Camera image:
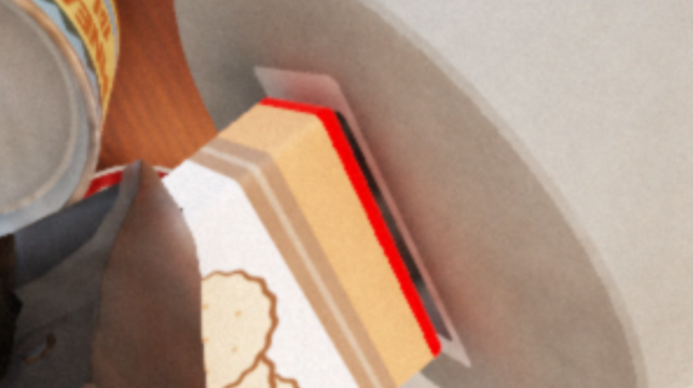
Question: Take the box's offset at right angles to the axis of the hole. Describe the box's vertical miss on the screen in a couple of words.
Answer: Too far up
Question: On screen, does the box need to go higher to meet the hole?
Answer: No
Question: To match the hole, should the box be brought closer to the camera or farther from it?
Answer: Farther
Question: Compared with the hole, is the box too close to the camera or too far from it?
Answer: Too close
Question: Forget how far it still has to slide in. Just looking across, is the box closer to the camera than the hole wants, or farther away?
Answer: closer
